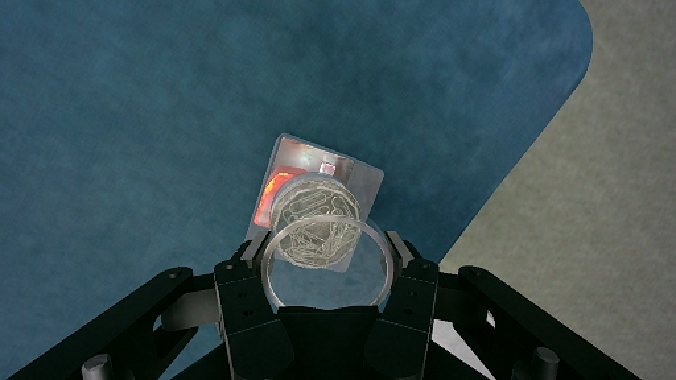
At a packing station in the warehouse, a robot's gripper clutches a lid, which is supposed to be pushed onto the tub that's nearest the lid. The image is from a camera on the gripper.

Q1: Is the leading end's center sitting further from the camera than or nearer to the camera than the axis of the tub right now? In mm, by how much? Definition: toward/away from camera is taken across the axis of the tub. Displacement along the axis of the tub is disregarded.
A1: further, 3 mm
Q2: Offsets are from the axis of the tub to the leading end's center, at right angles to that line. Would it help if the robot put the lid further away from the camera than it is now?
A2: No
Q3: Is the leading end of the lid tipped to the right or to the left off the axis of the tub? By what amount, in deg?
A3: right, 10.5°
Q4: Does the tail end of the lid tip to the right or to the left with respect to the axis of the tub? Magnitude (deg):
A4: left, 10.5°
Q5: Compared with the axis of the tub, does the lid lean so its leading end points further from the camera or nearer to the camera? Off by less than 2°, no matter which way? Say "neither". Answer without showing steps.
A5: nearer
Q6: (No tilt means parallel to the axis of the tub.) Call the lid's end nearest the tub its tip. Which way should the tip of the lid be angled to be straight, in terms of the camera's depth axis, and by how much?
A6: Away from the camera, 3.9°
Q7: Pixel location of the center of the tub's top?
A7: [318, 228]
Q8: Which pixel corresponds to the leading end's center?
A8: [328, 260]
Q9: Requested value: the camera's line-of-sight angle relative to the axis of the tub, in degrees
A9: 22.6°
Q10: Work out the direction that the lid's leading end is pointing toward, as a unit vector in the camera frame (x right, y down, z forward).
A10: [-0.03, -0.35, 0.94]
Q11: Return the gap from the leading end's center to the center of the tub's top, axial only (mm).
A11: 36 mm
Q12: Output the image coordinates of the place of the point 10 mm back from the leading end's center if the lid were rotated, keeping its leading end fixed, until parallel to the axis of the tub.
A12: [331, 270]
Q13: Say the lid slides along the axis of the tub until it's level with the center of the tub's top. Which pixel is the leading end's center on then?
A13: [319, 233]
